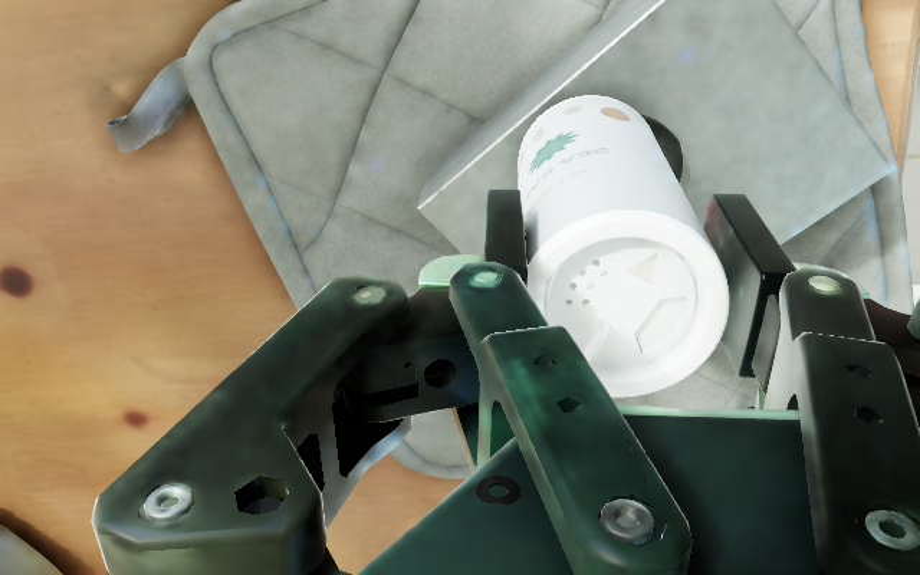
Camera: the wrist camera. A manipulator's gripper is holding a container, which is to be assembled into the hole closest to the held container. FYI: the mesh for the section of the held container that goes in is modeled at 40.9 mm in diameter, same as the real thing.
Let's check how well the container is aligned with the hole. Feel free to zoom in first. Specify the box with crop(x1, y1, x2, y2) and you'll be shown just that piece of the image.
crop(310, 0, 830, 520)
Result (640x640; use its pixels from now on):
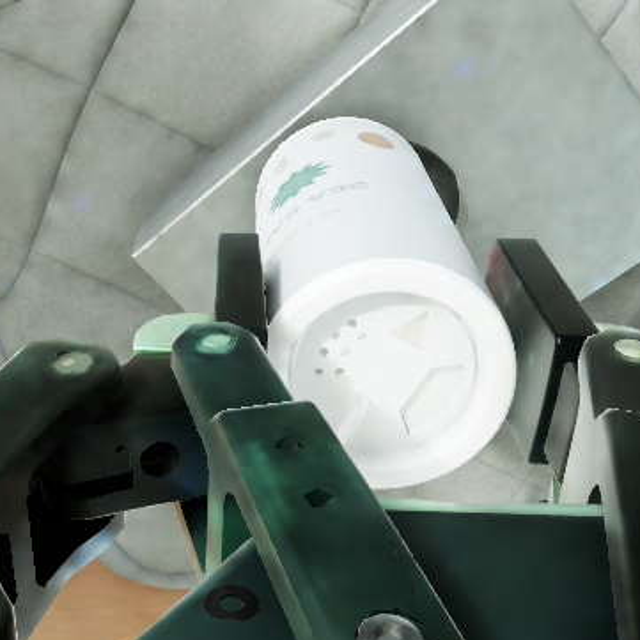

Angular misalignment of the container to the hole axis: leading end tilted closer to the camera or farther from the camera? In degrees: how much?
Farther, 1 degree

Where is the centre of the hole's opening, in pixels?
(374, 226)

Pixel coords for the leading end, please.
(341, 201)

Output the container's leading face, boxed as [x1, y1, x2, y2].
[256, 116, 427, 278]

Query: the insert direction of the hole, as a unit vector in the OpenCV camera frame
[0.08, -0.49, 0.87]

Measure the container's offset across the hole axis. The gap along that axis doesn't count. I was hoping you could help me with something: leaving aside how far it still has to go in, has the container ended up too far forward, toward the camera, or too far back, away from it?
forward

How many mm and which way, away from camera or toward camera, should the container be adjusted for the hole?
10 mm away from the camera.

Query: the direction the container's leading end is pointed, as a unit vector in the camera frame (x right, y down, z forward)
[0.07, -0.47, 0.88]

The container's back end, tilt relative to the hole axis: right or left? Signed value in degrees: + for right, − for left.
+1

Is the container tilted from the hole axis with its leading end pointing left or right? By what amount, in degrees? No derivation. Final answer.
Left, 1 degree

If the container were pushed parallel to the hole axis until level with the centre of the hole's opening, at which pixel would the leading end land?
(340, 196)

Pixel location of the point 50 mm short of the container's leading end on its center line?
(360, 286)

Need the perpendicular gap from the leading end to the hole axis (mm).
12 mm
